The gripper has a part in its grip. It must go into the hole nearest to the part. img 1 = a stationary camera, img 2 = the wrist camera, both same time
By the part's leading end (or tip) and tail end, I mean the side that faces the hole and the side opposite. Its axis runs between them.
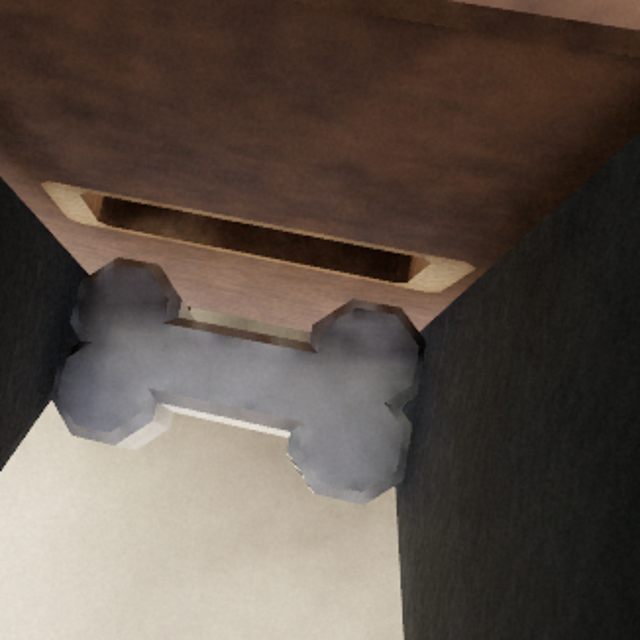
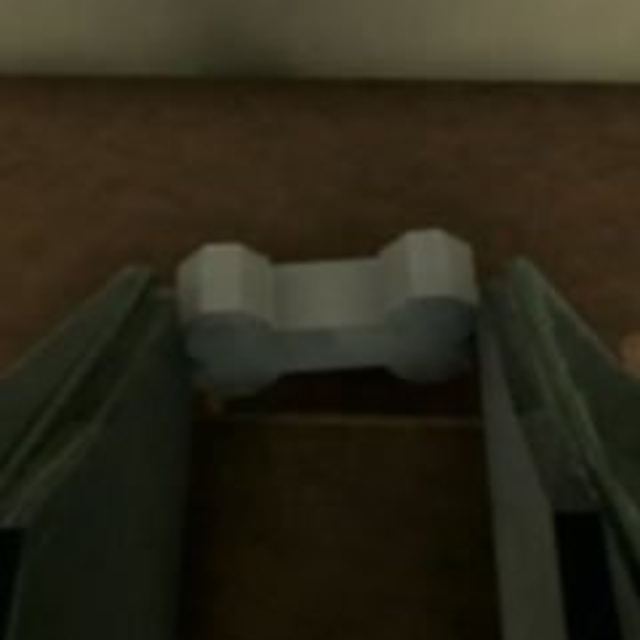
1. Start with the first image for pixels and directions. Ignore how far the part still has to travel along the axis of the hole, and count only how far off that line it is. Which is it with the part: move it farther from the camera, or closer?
Move it farther from the camera, 0.8 mm.
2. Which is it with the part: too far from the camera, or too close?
Too close to the camera, 0.8 mm.
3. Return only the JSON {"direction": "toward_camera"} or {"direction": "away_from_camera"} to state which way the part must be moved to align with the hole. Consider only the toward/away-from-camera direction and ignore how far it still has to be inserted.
{"direction": "away_from_camera"}
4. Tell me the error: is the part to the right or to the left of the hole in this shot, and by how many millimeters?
To the right, 1.7 millimeters
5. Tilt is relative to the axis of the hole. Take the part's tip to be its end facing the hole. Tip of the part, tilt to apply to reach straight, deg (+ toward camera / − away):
3.8°
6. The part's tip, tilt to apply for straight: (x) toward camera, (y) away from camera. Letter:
x
